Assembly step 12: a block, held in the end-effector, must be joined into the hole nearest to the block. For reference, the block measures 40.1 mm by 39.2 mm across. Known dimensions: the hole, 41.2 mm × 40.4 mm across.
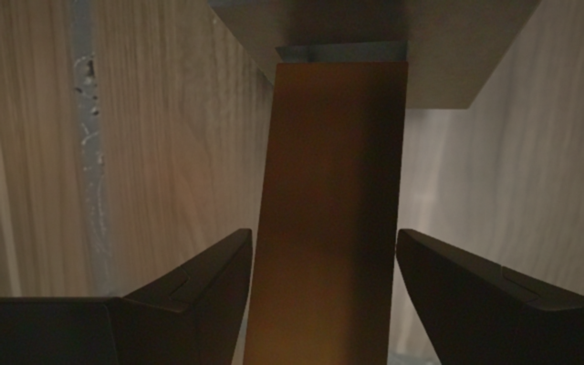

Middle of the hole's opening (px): (346, 73)
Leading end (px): (344, 86)
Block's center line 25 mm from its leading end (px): (338, 155)
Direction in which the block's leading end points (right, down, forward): [0.10, -0.99, 0.10]
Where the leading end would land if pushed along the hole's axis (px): (346, 74)
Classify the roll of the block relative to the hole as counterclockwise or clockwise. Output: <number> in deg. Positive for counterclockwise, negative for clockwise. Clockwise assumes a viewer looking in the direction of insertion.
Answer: -2
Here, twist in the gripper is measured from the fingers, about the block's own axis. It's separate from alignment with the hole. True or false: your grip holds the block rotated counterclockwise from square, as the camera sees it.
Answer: True
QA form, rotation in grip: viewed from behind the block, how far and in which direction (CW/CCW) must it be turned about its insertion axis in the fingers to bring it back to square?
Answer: 15° CW
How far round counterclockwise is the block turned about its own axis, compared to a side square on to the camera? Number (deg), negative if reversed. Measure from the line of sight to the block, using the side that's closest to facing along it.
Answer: 7
